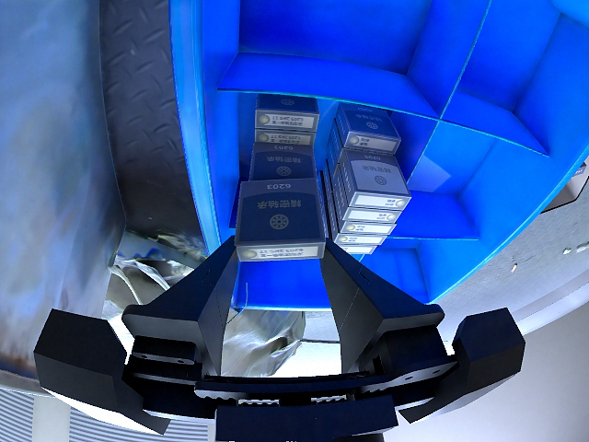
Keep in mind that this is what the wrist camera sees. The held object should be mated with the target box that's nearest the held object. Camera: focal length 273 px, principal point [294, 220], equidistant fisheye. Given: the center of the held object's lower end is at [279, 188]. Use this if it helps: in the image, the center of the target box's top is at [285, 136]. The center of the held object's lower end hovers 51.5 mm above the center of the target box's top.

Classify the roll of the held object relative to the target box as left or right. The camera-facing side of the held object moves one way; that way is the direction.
Left

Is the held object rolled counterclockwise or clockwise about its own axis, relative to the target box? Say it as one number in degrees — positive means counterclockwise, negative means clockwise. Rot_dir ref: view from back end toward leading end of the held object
8

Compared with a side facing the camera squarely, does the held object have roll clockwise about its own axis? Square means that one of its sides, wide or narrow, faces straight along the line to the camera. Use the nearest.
No

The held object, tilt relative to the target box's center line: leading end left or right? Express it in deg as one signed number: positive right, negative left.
-1

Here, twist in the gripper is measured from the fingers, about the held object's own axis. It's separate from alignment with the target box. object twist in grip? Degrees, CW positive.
-7°

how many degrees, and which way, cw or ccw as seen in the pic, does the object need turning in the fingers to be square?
7° cw

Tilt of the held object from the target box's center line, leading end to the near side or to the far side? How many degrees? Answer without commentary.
Far side, 1°
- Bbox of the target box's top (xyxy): [254, 129, 316, 145]
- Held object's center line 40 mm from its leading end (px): [280, 243]
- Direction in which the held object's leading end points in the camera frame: [-0.05, -0.79, 0.61]
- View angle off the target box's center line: 35°
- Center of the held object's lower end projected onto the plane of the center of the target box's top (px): [279, 138]
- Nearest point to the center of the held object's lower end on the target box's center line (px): [286, 186]
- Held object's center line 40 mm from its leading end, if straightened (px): [279, 244]
